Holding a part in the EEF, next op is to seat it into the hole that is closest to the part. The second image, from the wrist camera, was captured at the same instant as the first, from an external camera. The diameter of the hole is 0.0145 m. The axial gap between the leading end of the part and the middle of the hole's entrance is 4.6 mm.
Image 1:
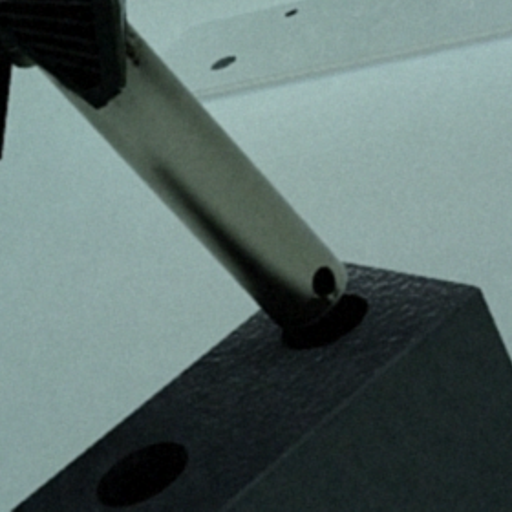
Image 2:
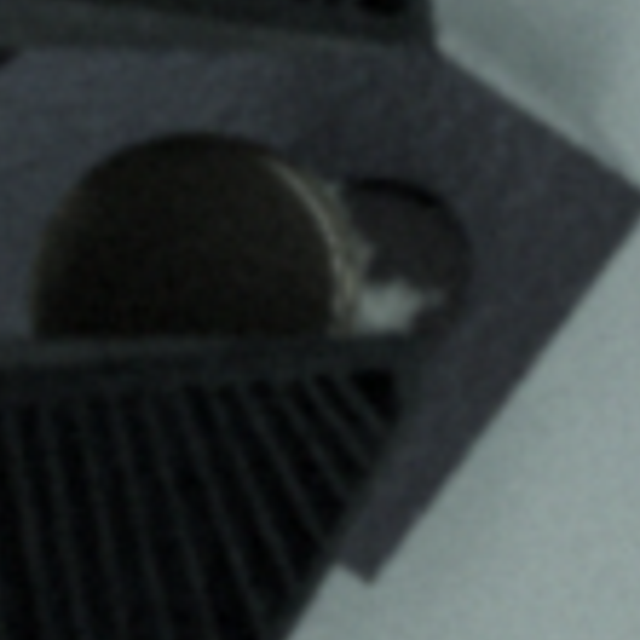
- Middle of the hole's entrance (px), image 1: (324, 321)
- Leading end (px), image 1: (312, 297)
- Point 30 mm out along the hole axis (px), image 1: (246, 156)
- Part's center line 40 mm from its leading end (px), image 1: (151, 120)
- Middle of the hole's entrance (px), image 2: (377, 269)
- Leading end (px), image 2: (379, 280)
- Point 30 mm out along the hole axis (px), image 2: (399, 350)
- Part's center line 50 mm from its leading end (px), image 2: (241, 287)
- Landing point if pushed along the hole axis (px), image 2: (376, 269)
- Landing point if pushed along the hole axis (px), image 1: (324, 322)
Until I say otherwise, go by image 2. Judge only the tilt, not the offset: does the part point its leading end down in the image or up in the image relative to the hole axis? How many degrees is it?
Down, 11.0 degrees
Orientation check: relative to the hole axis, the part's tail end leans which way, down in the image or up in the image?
Up
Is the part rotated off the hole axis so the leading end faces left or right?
Right
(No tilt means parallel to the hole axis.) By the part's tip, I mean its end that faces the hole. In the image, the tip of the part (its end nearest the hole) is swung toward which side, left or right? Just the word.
right
